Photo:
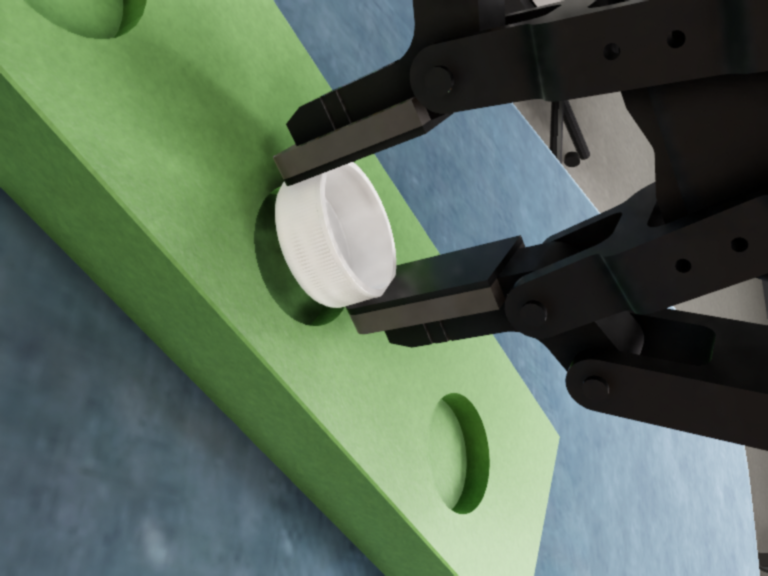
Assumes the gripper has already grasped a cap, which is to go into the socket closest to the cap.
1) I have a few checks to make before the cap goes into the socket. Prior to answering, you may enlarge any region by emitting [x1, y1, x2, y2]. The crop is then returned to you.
[180, 120, 460, 400]
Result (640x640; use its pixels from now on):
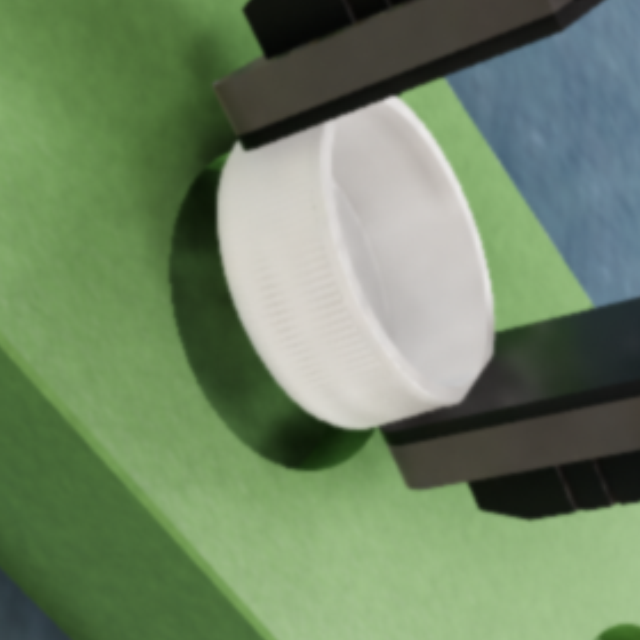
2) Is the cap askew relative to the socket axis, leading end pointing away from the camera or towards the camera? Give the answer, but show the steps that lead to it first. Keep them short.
Leading end at (300, 281)
10 mm back along its center line: (386, 250)
If it were straight, that would be at (378, 258)
The difference has a component of 11.5 px away from the camera
At about 6.13 px/mm, that's 11.5 / 6.13 = 1.9 mm
Its rear end leans asin(1.9 / 10) = 11° that way, so its leading end points towards the camera
Final answer: towards
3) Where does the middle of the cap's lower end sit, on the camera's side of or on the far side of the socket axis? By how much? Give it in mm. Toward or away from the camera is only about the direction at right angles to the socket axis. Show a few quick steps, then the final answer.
Leading end at (300, 281), socket at (290, 308)
Gap along the axis ≈ 3.0 mm
Pushed straight in, it lands at (278, 288)
Its miss has a component of 5.7 px towards the camera
Scale that way ≈ 6.38 px/mm
Offset = 5.7 / 6.38 = 0.9 mm
Final answer: 0.9 mm to the camera's side
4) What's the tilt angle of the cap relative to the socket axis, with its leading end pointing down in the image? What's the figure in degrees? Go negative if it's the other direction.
3
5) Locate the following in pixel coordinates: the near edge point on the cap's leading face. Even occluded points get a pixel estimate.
(223, 302)
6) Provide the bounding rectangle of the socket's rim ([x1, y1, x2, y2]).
[170, 148, 394, 471]
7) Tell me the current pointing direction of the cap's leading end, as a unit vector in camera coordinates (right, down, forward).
[-0.87, 0.27, 0.41]
